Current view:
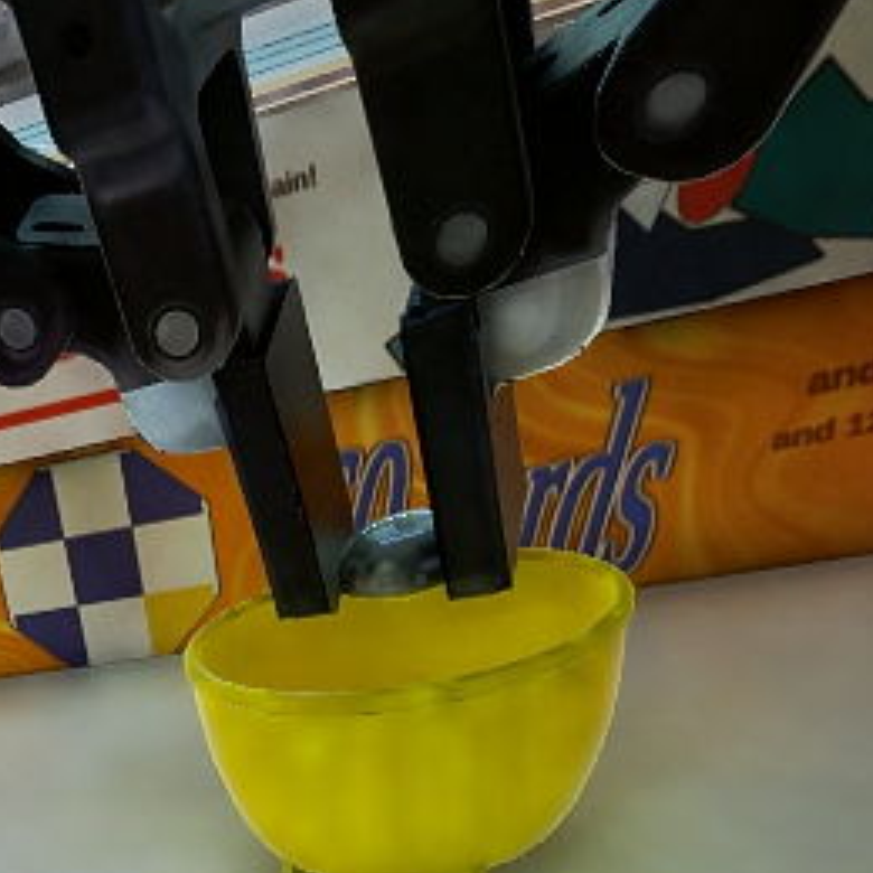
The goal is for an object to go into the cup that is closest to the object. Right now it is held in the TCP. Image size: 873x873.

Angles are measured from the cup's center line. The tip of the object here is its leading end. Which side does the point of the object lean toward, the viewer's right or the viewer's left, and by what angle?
The viewer's right, 5°
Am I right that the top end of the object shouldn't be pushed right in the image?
No
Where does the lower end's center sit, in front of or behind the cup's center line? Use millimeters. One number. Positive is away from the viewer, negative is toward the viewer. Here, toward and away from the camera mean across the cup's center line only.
-0.6
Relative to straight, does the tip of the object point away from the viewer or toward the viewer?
away
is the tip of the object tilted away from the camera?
yes
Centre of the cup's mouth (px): (392, 615)
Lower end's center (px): (408, 579)
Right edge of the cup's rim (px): (613, 582)
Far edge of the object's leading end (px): (406, 554)
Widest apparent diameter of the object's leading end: 140 px
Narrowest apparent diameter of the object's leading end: 50 px
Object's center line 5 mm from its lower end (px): (403, 545)
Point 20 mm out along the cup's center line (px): (382, 470)
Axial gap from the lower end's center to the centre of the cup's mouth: 5.0 mm
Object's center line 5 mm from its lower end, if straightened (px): (406, 543)
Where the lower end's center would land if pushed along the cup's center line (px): (410, 614)
